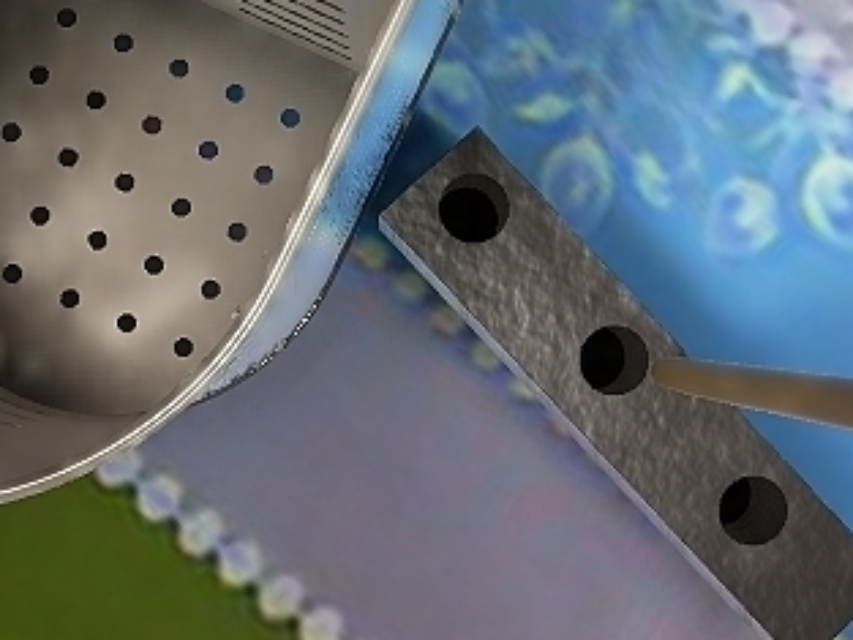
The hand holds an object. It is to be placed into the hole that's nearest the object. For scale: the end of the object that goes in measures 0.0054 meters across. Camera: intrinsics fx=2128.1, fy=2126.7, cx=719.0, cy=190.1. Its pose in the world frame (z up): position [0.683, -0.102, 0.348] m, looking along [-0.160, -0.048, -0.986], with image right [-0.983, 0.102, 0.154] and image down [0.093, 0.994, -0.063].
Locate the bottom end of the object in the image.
(660, 371)
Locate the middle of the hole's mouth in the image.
(614, 360)
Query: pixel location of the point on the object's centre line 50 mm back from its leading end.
(772, 388)
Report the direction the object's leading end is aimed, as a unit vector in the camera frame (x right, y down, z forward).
[-0.31, 0.04, 0.95]
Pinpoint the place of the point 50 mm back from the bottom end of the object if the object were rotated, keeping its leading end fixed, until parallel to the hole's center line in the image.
(711, 379)
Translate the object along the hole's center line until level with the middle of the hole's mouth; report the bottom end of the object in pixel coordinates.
(658, 370)
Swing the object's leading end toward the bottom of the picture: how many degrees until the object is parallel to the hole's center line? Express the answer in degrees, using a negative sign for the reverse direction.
1
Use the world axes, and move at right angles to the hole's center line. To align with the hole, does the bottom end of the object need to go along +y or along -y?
-y
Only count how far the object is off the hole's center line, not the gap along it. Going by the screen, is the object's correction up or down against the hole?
The correction is up on the screen.
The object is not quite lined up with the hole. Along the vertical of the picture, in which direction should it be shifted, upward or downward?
Upward
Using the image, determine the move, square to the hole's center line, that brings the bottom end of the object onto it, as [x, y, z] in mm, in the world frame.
[6.5, -2.3, 0.0]
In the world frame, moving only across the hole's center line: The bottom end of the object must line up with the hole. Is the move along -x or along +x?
+x
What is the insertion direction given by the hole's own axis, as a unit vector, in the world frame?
[0.00, 0.00, -1.00]
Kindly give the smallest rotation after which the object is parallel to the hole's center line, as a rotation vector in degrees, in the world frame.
[2, 9, 0]
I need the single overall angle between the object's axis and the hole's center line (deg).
9°
